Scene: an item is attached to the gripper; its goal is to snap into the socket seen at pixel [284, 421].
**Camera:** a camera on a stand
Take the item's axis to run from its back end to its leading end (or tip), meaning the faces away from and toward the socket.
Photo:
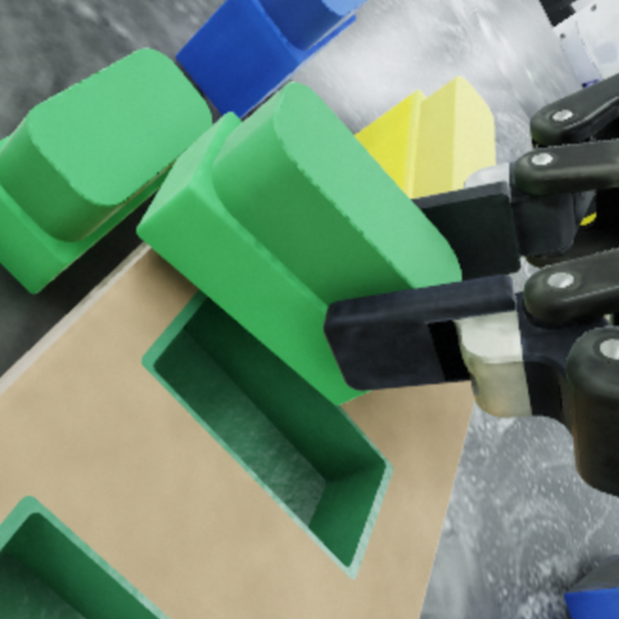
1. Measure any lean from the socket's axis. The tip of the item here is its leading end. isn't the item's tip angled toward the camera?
yes

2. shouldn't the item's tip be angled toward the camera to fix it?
no

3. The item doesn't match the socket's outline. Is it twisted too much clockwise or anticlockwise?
anticlockwise

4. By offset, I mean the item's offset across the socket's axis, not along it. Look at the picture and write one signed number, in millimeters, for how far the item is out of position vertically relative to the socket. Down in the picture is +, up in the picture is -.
-31.1 mm
